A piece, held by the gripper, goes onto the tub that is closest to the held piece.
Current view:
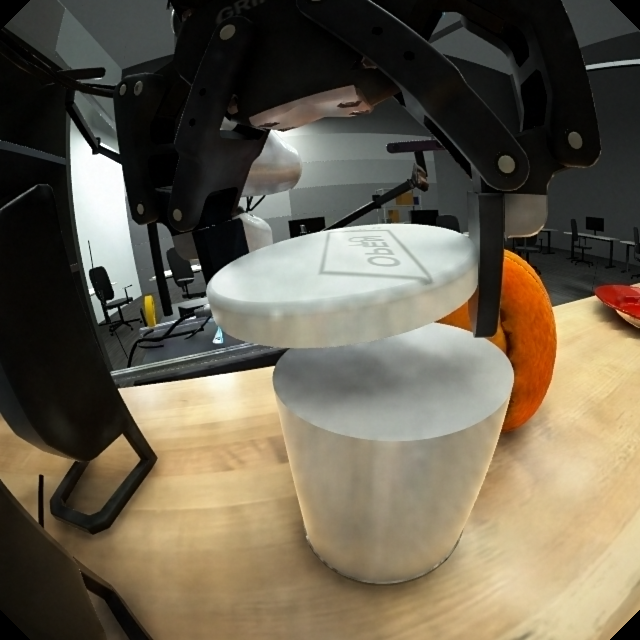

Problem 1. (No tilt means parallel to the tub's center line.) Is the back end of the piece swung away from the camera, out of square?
No

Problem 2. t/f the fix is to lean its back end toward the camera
false

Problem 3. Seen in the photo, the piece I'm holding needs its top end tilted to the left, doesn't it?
No

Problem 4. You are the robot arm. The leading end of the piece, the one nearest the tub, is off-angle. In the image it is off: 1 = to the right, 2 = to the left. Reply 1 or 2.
1

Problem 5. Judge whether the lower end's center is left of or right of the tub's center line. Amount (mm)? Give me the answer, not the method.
14.3 mm left

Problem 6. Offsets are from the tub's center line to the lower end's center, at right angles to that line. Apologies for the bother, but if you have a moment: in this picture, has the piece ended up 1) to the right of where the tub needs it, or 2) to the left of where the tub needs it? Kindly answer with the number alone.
2

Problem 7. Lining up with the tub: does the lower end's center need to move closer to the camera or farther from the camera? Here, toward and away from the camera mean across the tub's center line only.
Closer
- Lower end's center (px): (342, 277)
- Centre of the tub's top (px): (393, 359)
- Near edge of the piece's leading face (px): (332, 348)
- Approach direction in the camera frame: [0.10, 0.94, 0.32]
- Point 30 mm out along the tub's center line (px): (391, 260)
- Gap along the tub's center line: 24.6 mm
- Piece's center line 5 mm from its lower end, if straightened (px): (341, 260)
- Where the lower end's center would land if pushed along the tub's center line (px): (347, 351)
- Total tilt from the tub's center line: 9°
